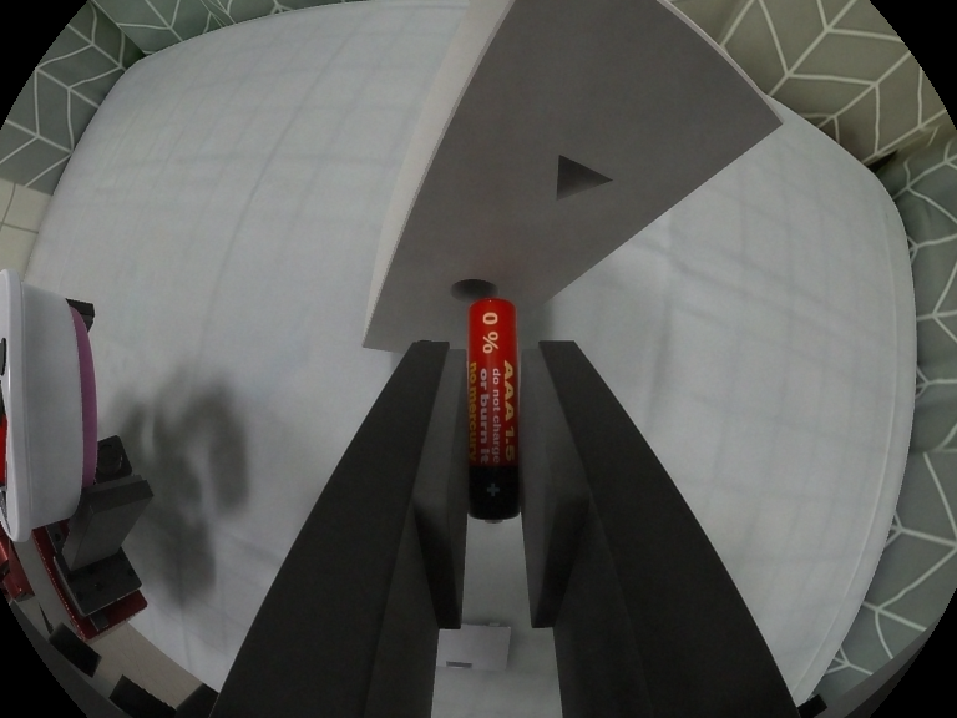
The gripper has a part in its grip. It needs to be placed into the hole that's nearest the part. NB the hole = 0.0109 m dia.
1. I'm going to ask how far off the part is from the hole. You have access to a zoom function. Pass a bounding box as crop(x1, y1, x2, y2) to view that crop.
crop(300, 210, 560, 470)
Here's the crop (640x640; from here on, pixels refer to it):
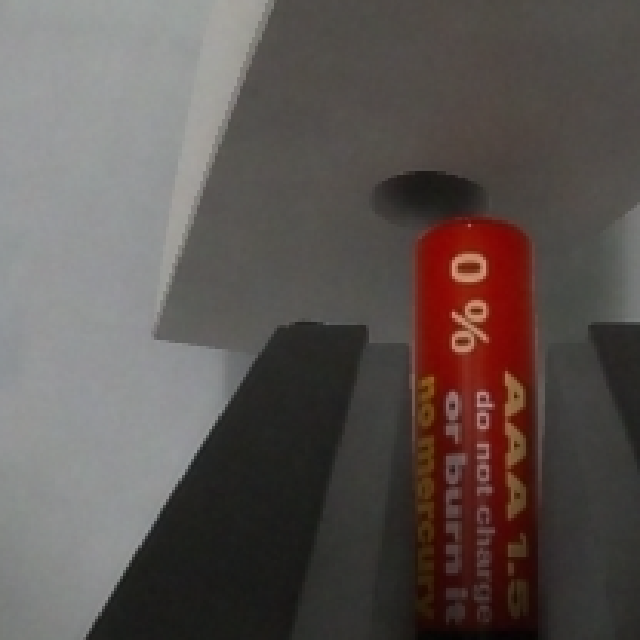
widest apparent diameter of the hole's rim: 122 px
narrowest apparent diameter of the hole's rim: 59 px
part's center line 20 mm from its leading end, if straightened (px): (470, 461)
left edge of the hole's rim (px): (368, 201)
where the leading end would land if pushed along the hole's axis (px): (474, 203)
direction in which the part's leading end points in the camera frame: [0.00, -0.96, 0.28]
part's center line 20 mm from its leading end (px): (476, 463)
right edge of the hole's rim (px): (491, 204)
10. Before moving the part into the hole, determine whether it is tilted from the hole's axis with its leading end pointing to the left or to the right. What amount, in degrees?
1.4 deg left
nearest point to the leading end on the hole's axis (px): (428, 236)
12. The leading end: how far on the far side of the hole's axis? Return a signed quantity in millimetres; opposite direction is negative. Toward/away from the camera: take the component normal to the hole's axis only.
0
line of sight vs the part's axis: 65.2 deg
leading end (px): (474, 236)
